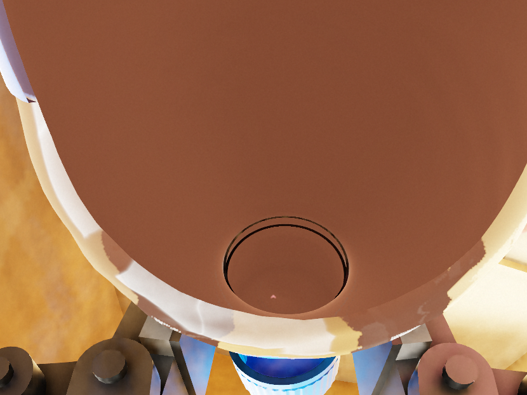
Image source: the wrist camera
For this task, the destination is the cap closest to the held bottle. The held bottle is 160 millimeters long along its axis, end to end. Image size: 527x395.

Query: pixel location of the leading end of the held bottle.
(283, 308)

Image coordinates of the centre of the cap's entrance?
(284, 332)

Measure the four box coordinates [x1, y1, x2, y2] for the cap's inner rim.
[234, 294, 334, 377]

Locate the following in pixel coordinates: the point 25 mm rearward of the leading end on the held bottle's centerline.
(287, 249)

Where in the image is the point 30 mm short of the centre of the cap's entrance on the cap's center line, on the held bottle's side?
(271, 246)

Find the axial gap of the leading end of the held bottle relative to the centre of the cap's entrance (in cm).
0.6

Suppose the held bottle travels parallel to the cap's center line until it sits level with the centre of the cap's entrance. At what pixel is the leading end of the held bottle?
(285, 321)

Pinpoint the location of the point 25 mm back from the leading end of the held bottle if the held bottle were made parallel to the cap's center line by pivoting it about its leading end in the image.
(273, 231)

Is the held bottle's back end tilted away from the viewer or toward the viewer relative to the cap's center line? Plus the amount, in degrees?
11.8° toward

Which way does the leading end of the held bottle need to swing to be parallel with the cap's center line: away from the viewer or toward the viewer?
toward

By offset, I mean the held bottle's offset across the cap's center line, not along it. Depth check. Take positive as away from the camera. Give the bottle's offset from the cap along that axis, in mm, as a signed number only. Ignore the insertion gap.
+3

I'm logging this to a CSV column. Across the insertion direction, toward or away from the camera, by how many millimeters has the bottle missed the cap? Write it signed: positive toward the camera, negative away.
-3

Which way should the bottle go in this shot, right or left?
It should go left.

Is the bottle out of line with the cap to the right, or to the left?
right

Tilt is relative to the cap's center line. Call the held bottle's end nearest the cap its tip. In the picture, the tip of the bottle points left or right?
left

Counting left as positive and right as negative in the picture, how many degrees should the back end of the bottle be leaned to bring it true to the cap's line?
4.9°

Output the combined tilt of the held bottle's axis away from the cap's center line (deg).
12.8
